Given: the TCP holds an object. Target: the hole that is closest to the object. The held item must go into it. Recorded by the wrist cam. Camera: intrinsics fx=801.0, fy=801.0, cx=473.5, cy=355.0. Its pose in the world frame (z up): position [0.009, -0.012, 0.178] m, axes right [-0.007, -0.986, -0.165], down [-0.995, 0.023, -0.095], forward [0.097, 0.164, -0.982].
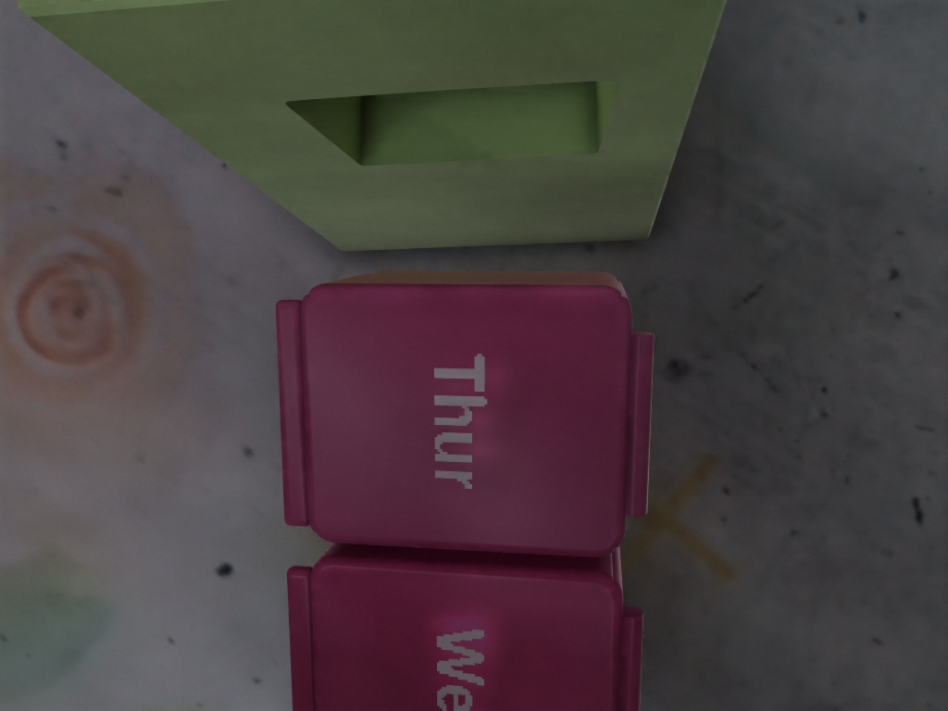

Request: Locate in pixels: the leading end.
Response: (476, 276)

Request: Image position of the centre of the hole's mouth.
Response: (462, 129)

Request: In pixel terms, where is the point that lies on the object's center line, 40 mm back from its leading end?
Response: (477, 614)

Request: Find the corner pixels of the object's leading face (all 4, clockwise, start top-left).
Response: (299, 283), (363, 270), (622, 271), (630, 285)

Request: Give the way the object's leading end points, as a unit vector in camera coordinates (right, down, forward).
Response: [0.00, -0.99, -0.16]

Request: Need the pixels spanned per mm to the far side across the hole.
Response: 3.0

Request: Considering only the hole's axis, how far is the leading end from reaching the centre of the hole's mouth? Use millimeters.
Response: 21.5 mm

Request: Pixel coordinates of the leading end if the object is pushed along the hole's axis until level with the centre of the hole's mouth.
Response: (475, 89)

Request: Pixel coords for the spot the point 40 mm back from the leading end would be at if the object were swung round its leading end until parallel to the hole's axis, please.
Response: (479, 649)

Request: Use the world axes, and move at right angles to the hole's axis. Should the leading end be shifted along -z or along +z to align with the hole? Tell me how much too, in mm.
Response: -z, 11.4 mm

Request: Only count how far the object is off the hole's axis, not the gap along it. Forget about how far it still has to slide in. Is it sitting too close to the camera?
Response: Yes

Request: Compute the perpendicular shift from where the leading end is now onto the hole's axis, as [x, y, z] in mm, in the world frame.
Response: [0.0, 3.5, -11.4]

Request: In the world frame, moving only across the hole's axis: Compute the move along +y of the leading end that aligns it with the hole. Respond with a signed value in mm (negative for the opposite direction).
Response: +3.5

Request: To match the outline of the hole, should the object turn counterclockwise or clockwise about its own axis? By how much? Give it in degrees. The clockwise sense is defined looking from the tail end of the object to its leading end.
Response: clockwise, 1°

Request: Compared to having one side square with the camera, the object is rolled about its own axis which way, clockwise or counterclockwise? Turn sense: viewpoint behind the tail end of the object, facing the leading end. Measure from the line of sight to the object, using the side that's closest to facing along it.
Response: counterclockwise

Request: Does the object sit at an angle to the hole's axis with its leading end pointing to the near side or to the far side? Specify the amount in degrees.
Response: near side, 15°

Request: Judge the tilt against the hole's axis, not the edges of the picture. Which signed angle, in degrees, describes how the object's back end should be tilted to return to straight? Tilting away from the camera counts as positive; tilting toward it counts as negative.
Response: -15°

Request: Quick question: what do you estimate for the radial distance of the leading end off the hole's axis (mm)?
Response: 12.0 mm

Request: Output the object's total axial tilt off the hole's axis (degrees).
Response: 15°
